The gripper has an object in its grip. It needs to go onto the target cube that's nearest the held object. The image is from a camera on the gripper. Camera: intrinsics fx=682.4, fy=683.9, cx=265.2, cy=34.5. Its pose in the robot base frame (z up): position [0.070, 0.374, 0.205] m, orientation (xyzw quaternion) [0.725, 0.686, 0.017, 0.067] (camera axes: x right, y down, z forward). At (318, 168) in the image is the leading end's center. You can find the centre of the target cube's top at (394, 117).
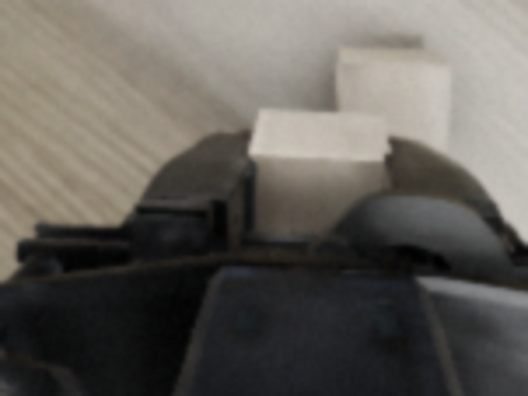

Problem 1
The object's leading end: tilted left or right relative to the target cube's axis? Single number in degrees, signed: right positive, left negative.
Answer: +1.7
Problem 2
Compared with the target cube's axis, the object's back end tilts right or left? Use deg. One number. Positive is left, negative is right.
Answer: +1.7
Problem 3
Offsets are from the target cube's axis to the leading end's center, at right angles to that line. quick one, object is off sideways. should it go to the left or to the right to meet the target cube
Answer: to the right
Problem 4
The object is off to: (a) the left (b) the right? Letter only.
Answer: a
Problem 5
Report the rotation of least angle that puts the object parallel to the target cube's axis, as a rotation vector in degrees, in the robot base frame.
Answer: [-1, -5, 0]
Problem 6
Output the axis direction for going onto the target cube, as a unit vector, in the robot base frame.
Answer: [0.00, 0.00, -1.00]
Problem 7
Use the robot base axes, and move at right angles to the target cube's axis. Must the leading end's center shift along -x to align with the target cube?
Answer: yes
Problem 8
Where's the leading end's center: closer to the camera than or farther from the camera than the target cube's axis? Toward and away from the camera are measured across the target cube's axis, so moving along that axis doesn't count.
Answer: farther
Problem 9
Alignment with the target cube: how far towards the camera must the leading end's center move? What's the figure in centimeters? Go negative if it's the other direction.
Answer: +0.3
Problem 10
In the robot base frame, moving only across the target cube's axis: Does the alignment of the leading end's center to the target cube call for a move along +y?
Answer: yes
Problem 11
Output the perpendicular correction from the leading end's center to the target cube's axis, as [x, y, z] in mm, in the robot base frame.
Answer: [-7.1, 20.4, 0.0]
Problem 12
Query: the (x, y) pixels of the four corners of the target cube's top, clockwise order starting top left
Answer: (341, 61), (452, 65), (447, 173), (337, 168)
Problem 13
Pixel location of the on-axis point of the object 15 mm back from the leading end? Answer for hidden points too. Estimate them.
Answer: (317, 195)
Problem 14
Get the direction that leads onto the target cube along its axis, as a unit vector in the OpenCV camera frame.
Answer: [0.07, -0.12, 0.99]
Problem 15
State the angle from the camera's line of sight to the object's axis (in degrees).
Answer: 22.7
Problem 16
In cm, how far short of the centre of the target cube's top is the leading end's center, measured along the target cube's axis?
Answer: Can't tell exactly at this size: about 0.2 to 2.1 cm. A closer look would settle it.
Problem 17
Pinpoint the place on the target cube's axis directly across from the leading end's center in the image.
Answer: (403, 136)
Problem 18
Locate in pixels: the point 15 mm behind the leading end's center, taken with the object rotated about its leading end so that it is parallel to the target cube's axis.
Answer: (318, 190)
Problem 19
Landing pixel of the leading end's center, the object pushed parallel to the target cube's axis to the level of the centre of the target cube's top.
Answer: (317, 147)
